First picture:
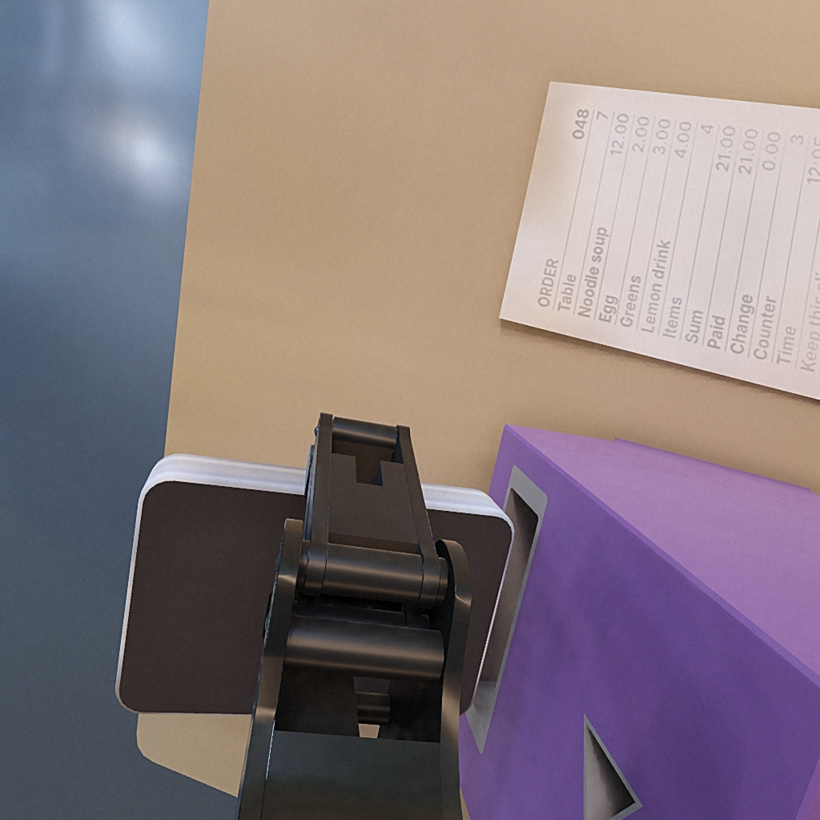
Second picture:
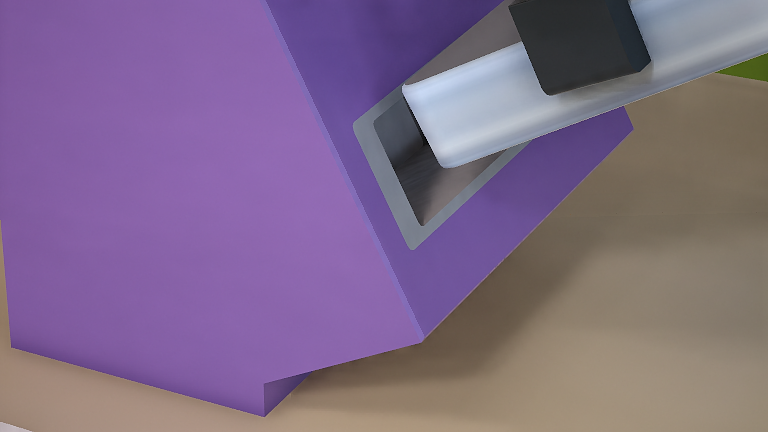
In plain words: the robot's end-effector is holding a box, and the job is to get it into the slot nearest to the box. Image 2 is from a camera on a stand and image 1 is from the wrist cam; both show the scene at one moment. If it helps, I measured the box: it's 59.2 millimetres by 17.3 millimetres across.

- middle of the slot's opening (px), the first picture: (497, 606)
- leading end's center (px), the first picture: (483, 604)
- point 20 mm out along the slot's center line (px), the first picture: (430, 599)
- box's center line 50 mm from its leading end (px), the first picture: (298, 591)
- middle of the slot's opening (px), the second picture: (470, 111)
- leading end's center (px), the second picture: (477, 77)
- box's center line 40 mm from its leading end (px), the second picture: (648, 10)
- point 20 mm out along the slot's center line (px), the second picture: (554, 84)
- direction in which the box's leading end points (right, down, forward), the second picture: [-0.77, 0.28, 0.58]
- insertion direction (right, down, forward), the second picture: [-0.79, 0.23, 0.57]
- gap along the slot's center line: 7.3 mm
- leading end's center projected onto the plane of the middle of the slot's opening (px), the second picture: (447, 87)
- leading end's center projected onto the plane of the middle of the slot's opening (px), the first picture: (508, 607)
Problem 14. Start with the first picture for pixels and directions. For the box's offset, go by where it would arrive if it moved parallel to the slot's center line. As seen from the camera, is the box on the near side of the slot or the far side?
near
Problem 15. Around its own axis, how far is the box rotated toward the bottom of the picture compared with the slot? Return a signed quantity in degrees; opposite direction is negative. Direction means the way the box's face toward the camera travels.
0
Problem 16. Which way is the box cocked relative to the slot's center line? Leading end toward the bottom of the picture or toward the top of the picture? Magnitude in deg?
up, 1 deg
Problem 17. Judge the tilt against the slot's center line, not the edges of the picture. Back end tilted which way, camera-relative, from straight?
Toward the camera.
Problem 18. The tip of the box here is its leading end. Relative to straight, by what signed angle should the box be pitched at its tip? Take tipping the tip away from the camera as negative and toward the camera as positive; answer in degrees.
+2°
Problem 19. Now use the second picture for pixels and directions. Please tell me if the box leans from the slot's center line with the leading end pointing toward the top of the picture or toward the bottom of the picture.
down
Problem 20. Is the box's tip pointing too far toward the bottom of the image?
Yes
